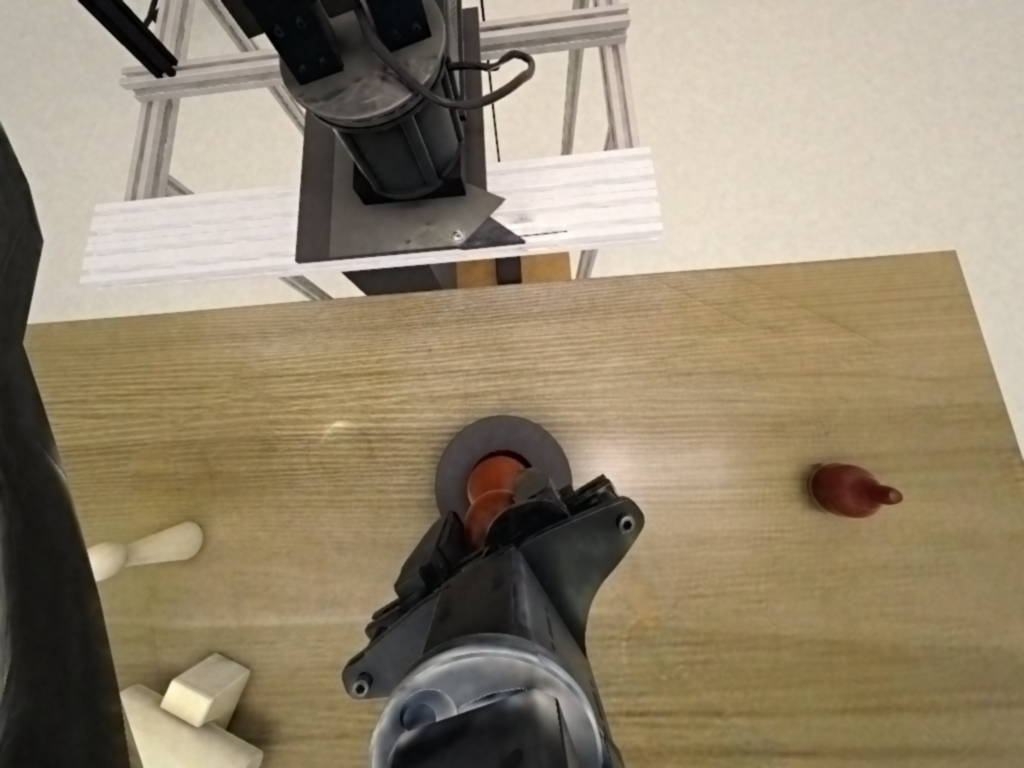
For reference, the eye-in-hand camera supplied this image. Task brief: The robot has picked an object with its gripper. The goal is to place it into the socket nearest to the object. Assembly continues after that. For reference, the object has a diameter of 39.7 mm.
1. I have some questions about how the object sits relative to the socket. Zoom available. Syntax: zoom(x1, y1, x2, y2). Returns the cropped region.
zoom(440, 440, 570, 570)
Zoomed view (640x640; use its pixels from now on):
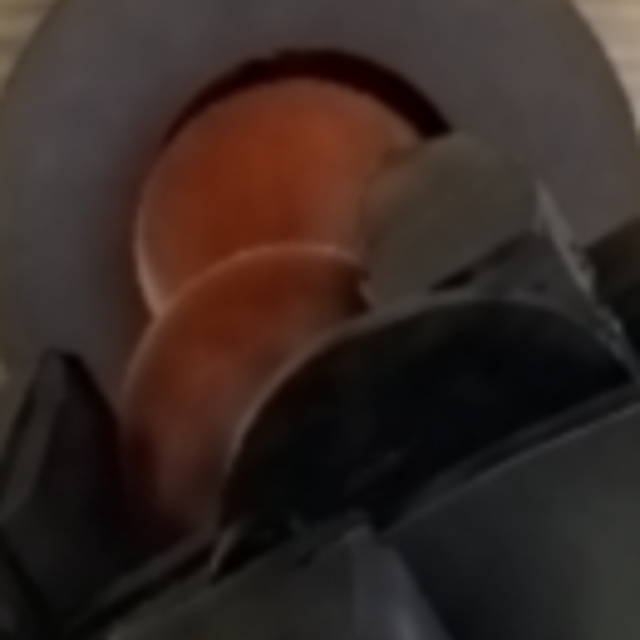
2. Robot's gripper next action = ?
Swing the object's back end 6° left and 12° up in the image, pivoting on its leading end. Move the object 1.8 mm up in the image. Then guide it straight in.
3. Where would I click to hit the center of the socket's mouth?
(309, 217)
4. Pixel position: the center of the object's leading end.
(297, 237)
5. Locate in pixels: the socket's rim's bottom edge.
(308, 393)
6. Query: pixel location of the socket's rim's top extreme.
(310, 47)
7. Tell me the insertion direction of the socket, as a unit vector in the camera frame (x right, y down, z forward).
[0.07, 0.19, 0.98]
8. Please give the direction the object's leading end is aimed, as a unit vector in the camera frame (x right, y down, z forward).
[-0.03, -0.01, 1.00]
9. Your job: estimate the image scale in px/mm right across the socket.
7.8
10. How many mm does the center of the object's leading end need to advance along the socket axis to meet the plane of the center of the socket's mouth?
Hard to tell when looking along the axis: probably 0 to 12 mm. A side view would help.
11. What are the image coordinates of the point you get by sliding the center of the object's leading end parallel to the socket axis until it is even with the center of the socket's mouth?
(302, 232)
